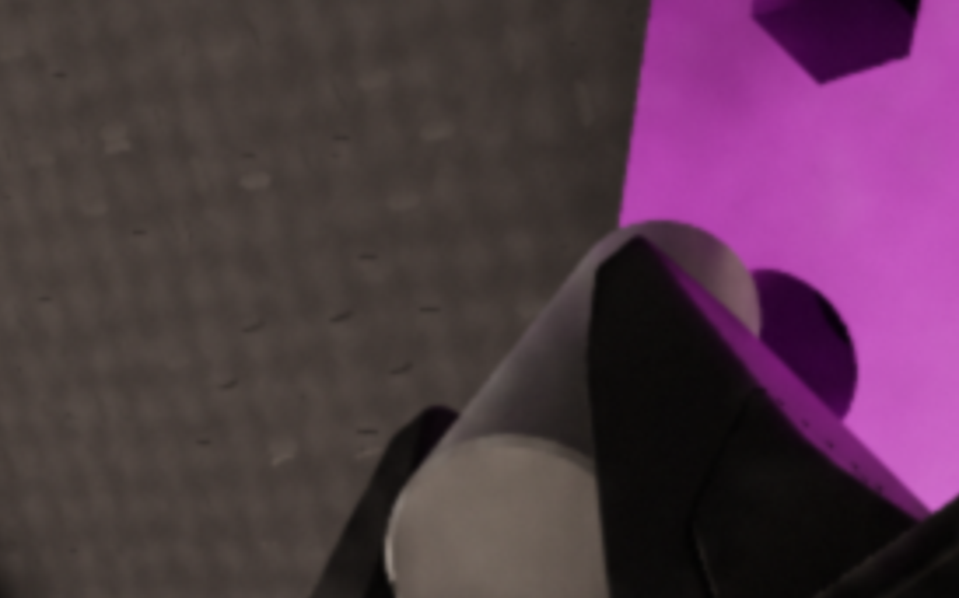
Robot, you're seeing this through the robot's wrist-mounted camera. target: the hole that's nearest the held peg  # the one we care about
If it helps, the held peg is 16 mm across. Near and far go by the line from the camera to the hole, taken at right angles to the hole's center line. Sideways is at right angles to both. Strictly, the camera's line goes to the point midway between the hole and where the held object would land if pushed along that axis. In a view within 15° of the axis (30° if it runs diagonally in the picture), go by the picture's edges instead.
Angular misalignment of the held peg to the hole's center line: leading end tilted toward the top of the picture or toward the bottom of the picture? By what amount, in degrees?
Up, 12°
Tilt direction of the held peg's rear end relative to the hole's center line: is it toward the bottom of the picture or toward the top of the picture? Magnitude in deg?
Down, 12°
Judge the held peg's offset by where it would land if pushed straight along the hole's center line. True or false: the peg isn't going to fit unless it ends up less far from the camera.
False
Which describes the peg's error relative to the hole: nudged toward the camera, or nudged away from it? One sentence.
It's nudged toward the camera.
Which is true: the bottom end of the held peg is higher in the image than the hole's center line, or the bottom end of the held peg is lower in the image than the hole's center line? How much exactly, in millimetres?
Higher, 8.3 mm
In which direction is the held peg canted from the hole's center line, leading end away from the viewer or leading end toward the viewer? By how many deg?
Away, 16°
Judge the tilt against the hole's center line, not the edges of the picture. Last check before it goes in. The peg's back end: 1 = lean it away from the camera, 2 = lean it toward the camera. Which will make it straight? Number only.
1
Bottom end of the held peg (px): (665,312)
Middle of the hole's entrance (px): (769,360)
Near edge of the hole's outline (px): (842,319)
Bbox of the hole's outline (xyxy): [685, 268, 857, 450]
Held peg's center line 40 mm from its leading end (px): (555,506)
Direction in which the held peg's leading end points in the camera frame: [0.18, -0.29, 0.94]
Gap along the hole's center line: 17.6 mm
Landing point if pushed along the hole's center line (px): (758,263)
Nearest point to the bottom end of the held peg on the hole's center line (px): (678,418)
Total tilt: 19°
